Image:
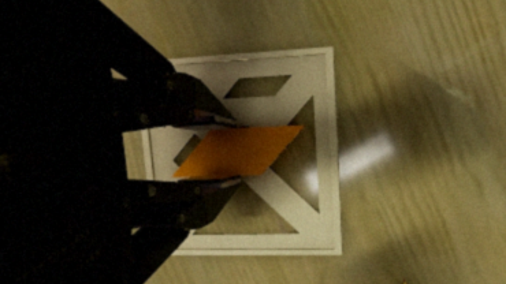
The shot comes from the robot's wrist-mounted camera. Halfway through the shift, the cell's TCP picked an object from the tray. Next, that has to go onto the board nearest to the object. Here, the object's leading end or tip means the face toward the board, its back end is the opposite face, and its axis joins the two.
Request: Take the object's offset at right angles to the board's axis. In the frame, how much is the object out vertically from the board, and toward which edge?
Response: 4 mm, toward the top edge
